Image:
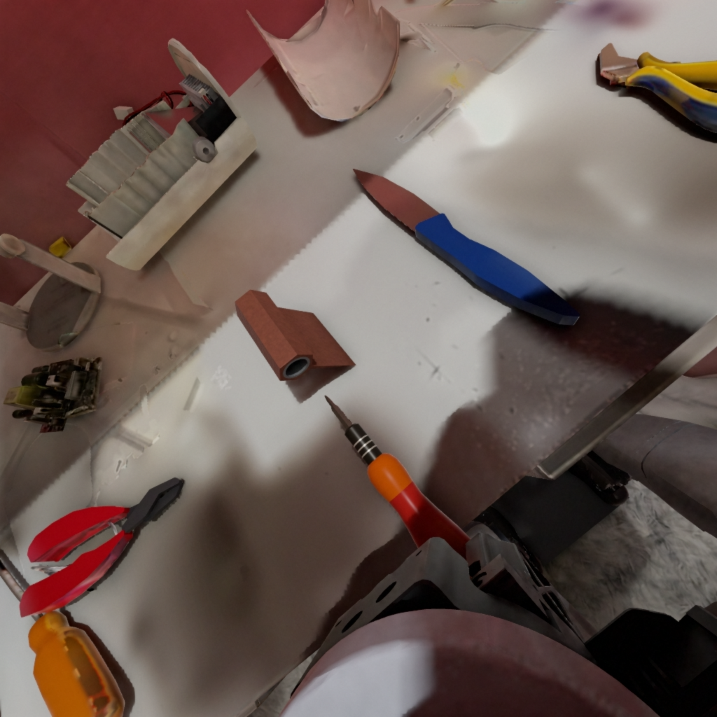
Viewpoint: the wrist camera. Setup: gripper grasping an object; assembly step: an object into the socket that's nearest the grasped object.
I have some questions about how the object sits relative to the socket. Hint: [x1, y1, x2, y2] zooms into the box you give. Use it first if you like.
[260, 360, 370, 470]
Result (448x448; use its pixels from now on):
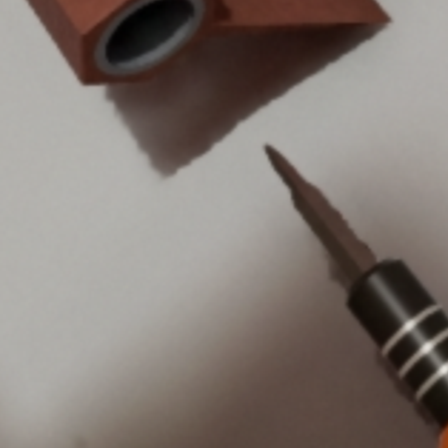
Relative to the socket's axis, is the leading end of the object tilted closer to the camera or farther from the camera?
Closer
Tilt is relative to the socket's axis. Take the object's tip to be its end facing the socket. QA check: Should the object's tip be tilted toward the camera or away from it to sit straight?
The tip should be tilted 5° away from the camera.
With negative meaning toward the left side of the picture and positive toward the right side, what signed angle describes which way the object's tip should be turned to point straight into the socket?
+2°
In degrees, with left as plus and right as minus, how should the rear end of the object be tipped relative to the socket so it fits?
+2°
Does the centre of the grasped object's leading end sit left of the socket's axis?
No
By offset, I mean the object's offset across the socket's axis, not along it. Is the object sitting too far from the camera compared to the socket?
Yes
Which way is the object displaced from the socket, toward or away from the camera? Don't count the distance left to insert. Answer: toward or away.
away
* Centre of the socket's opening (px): (150, 32)
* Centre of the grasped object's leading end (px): (265, 145)
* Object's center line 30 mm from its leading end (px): (410, 327)
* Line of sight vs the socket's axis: 59°
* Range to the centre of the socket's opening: 17.7 cm
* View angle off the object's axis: 71°
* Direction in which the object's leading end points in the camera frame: [-0.62, -0.70, 0.35]
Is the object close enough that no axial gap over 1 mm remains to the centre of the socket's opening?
No
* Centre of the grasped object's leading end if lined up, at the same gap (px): (232, 148)
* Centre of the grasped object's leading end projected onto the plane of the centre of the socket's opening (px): (184, 32)
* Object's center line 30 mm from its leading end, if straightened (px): (399, 330)
